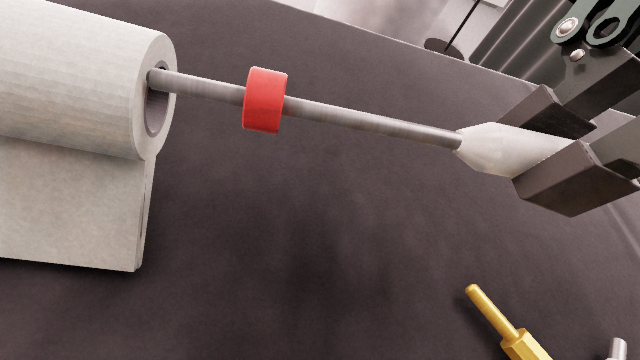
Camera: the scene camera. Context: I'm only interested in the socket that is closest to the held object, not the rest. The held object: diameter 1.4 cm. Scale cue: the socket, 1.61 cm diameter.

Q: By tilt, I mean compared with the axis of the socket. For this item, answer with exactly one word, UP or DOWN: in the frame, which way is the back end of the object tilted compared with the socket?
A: UP
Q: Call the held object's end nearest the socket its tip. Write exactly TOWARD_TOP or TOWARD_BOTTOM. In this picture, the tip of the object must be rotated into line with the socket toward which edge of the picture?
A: TOWARD_TOP
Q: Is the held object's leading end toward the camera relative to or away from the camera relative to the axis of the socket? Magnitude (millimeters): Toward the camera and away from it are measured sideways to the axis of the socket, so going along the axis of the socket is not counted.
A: toward, 9.6 mm
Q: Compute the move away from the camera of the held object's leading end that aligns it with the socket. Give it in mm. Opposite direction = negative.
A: +9.6
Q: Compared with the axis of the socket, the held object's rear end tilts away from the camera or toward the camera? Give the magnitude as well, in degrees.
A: toward, 2°
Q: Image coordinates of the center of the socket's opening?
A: [158, 100]
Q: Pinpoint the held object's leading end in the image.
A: [148, 77]
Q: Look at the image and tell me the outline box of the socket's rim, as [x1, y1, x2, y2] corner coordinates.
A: [145, 66, 169, 132]
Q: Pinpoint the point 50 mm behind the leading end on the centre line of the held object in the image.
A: [368, 122]
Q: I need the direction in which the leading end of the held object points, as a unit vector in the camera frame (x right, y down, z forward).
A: [-0.97, -0.16, -0.17]
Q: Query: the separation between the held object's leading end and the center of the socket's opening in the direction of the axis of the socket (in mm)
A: 0.3 mm
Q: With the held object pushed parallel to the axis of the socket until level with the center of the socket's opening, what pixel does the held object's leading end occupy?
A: [147, 77]
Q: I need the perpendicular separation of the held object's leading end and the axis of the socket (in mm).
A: 10.6 mm
